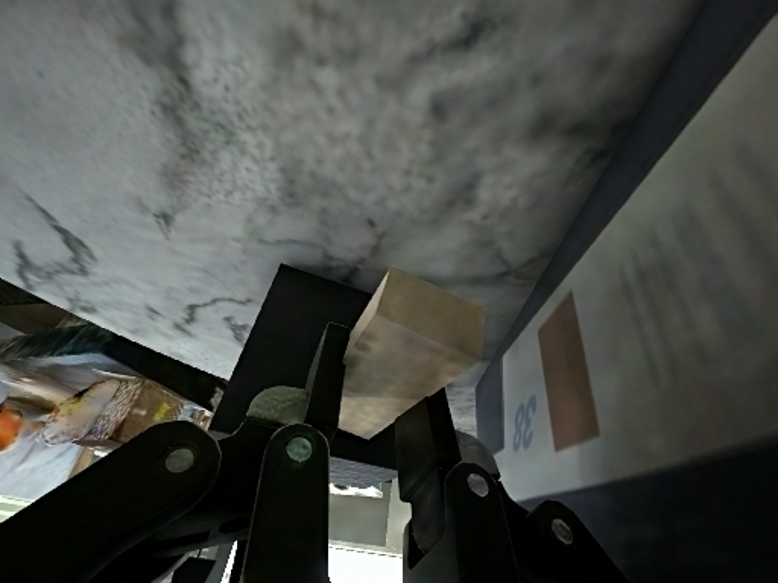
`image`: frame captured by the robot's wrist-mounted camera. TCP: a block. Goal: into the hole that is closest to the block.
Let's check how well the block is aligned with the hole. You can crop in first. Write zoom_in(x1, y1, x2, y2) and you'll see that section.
zoom_in(260, 270, 510, 520)
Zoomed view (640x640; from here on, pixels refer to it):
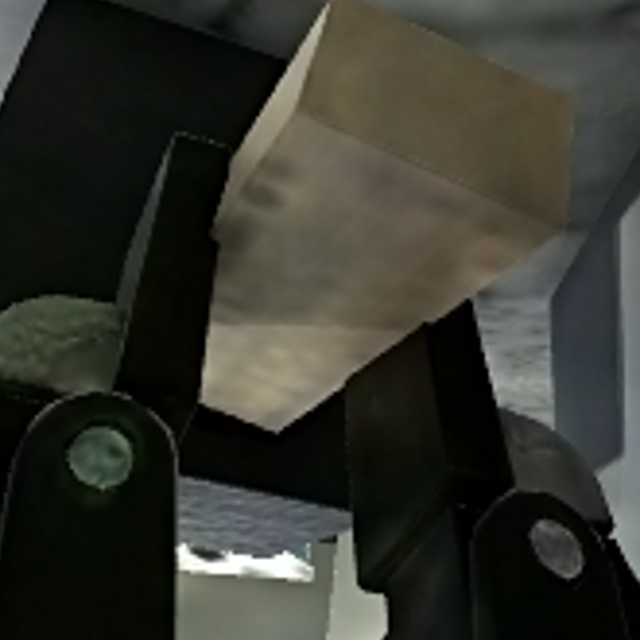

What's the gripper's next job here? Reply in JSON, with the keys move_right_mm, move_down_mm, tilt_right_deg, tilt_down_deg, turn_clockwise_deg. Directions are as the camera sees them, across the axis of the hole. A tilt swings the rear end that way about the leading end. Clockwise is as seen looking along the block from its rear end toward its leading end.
{"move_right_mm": 0.0, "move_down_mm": 0.4, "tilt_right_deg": 0, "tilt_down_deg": 0, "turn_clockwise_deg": -8}

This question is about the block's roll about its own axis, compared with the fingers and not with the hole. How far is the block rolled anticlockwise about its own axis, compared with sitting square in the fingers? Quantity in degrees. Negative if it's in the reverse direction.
-8
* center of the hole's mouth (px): (207, 369)
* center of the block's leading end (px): (215, 356)
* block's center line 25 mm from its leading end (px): (267, 300)
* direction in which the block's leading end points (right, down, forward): [-0.37, 0.56, 0.74]
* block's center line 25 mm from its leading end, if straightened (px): (267, 301)
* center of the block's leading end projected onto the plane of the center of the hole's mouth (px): (207, 366)
